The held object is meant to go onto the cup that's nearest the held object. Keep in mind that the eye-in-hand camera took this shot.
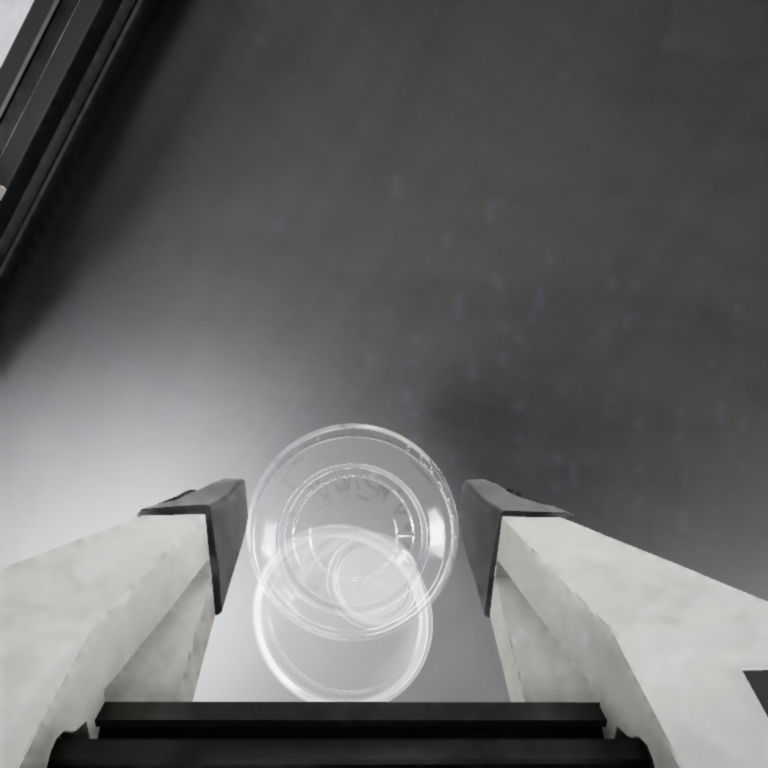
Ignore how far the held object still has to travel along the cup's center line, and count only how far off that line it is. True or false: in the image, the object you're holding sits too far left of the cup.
False
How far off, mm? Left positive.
-5 mm
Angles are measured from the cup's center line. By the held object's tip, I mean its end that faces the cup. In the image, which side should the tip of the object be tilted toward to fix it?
Right
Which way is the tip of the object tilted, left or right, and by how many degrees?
Left, 14.3 degrees
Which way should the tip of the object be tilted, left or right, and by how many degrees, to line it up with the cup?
Right, 14.3 degrees
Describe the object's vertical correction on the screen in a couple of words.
Move it down
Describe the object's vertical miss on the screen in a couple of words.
Too far up
